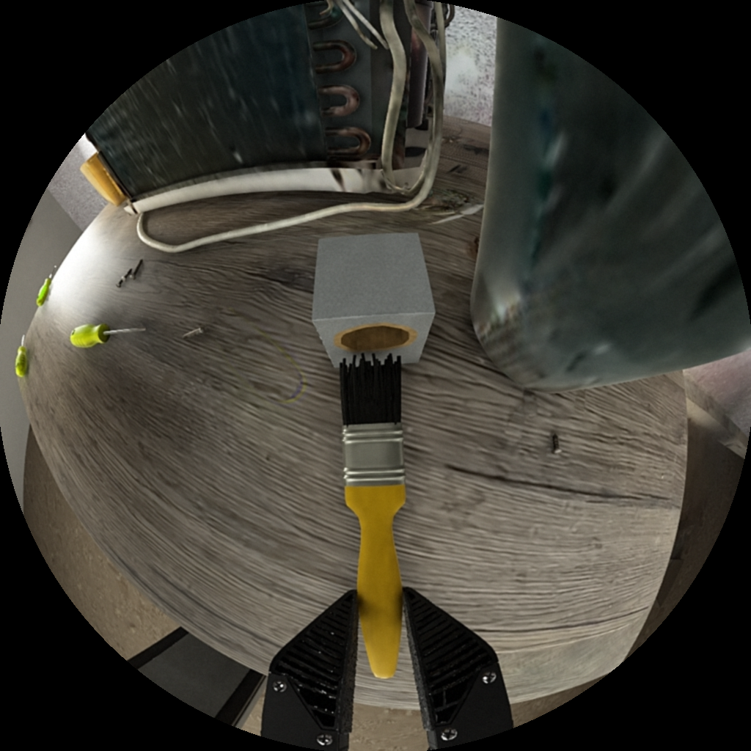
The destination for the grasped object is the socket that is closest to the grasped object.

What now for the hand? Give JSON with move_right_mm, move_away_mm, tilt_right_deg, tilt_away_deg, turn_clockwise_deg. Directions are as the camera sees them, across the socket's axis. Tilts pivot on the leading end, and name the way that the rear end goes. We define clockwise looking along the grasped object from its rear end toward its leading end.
{"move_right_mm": 3.0, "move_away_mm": -7.8, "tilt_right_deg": 1, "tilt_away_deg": 0, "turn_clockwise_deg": 0}
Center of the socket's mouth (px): (374, 338)
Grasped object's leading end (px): (369, 358)
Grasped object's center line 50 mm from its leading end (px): (373, 468)
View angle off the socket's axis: 63.4 deg
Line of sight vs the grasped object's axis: 68.0 deg
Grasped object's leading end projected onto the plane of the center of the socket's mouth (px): (368, 346)
